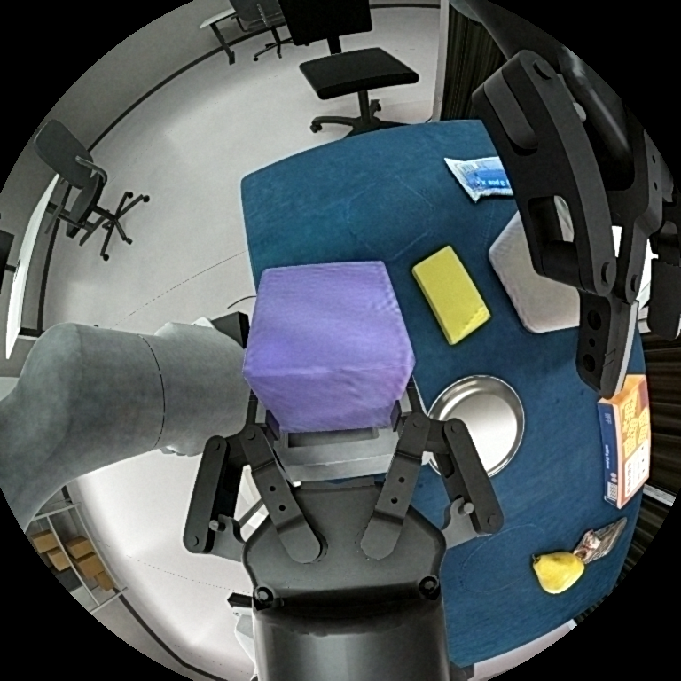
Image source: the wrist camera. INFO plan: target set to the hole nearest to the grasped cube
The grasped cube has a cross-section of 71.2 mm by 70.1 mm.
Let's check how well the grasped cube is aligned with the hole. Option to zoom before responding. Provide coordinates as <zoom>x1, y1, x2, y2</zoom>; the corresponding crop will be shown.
<zoom>200, 200, 480, 480</zoom>
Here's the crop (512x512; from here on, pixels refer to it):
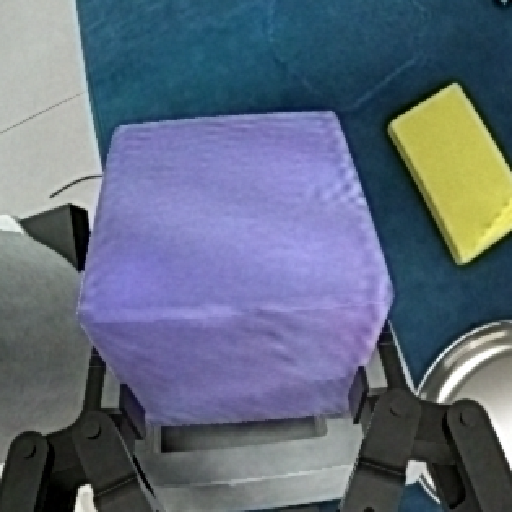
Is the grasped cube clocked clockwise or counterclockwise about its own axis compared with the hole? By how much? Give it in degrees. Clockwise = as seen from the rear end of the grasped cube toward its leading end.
2 degrees clockwise
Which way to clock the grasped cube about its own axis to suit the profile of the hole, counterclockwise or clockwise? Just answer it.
Counterclockwise
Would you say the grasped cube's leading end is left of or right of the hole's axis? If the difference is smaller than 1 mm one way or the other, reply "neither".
Right
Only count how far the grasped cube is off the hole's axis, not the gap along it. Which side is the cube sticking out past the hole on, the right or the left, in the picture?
right
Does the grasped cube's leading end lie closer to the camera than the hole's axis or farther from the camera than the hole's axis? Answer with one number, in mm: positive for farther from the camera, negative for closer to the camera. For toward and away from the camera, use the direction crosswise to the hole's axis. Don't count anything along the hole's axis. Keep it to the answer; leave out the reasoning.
-3.3
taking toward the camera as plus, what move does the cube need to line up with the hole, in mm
-3.3 mm
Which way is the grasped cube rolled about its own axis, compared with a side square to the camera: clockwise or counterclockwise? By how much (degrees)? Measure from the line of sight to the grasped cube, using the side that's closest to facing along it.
2 degrees clockwise
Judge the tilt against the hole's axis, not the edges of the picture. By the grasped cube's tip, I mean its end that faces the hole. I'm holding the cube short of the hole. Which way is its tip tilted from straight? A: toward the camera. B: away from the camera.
B
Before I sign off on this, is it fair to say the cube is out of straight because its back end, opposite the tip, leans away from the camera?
No
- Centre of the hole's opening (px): (229,371)
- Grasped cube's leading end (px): (241,333)
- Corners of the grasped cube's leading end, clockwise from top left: (154,265), (319,253), (348,412), (147,427)
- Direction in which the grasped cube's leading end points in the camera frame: [0.02, 0.62, 0.78]
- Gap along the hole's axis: 28.6 mm
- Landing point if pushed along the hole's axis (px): (246,375)
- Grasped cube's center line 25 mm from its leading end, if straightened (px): (236,286)
